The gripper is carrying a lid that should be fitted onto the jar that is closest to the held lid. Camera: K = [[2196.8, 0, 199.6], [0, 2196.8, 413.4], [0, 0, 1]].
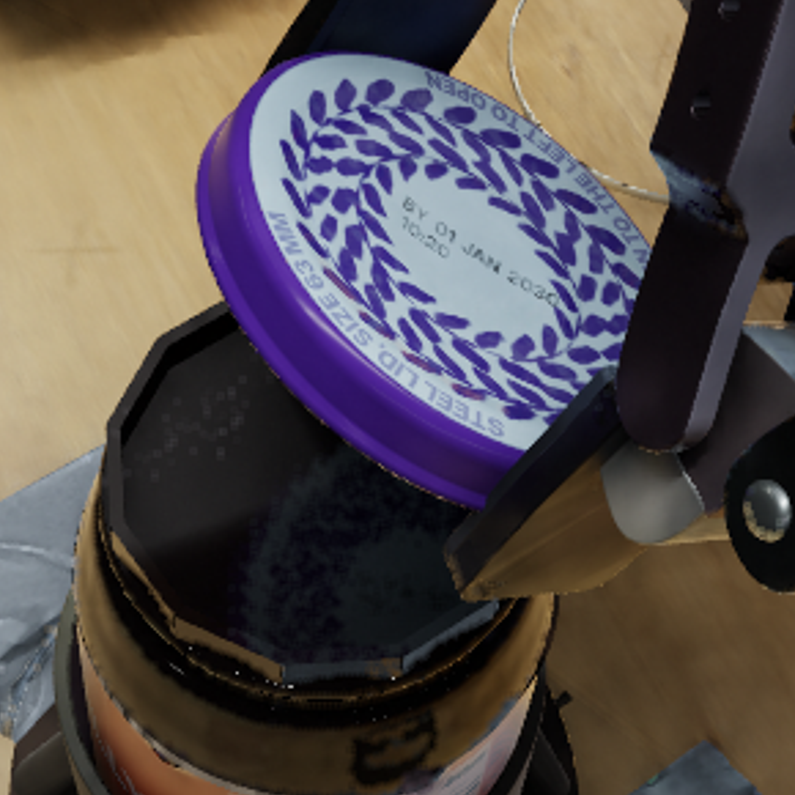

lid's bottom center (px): (434, 296)
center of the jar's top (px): (321, 461)
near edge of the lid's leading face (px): (452, 506)
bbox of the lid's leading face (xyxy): [192, 92, 657, 523]
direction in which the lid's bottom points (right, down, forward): [-0.48, 0.59, 0.65]
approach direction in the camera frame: [0.01, 0.49, 0.87]
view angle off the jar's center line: 28°
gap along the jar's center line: 37.8 mm
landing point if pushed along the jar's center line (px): (410, 445)
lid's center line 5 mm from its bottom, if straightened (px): (437, 274)
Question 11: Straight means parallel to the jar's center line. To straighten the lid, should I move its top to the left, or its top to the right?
Top to the left
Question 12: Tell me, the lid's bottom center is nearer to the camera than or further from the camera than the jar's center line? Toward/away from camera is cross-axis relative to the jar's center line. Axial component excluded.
further
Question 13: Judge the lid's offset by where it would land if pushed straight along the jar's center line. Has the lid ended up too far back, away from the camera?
Yes
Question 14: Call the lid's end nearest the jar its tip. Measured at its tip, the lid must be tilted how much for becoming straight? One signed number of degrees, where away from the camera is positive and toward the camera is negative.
+18°
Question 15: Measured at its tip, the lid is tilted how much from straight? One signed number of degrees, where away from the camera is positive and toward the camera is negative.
-18°
